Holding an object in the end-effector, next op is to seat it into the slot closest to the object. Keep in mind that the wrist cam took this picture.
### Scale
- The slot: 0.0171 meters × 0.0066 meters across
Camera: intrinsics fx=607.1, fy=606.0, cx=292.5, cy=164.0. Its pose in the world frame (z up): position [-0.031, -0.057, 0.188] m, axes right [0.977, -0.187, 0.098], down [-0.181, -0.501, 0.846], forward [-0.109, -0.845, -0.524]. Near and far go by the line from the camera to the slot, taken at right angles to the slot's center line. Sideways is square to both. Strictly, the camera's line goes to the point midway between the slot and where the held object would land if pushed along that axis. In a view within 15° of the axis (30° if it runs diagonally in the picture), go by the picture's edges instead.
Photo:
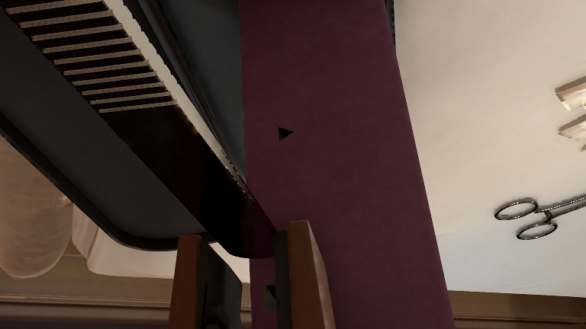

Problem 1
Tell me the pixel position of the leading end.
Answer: (261, 254)
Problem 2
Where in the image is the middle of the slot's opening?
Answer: (296, 292)
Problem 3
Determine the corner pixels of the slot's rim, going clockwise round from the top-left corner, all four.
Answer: (265, 285), (326, 276), (328, 299), (267, 308)
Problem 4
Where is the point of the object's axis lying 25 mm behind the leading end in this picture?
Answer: (233, 218)
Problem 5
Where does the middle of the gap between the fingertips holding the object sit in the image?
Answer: (257, 255)
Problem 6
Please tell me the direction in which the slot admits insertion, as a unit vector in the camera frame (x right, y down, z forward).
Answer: [0.19, 0.50, 0.84]
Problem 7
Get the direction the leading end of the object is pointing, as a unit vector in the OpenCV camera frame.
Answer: [0.17, 0.41, 0.90]
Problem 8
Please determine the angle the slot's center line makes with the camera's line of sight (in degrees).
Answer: 21
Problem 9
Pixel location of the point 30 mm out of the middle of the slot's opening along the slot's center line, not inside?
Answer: (273, 250)
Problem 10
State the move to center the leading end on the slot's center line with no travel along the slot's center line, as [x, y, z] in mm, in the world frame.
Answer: [2.4, 0.0, -1.3]
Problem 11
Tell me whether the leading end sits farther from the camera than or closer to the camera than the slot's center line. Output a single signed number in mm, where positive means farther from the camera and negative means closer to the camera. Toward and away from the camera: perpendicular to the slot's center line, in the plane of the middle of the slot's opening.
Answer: -0.2
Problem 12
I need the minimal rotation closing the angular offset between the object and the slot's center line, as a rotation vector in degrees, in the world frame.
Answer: [-6, 0, 0]
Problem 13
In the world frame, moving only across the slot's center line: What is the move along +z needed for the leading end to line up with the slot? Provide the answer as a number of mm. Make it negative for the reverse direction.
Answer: -1.3
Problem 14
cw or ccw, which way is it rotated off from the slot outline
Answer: cw
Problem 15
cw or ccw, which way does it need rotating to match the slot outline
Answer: ccw
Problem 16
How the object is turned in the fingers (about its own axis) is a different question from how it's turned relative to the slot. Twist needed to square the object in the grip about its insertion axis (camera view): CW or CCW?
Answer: CCW
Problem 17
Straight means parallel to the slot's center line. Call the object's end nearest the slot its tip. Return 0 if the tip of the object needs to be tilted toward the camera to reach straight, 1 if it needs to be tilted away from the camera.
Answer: 0
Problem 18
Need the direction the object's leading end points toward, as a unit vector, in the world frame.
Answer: [-0.01, -0.99, -0.11]
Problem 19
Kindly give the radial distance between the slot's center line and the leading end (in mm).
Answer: 2.8
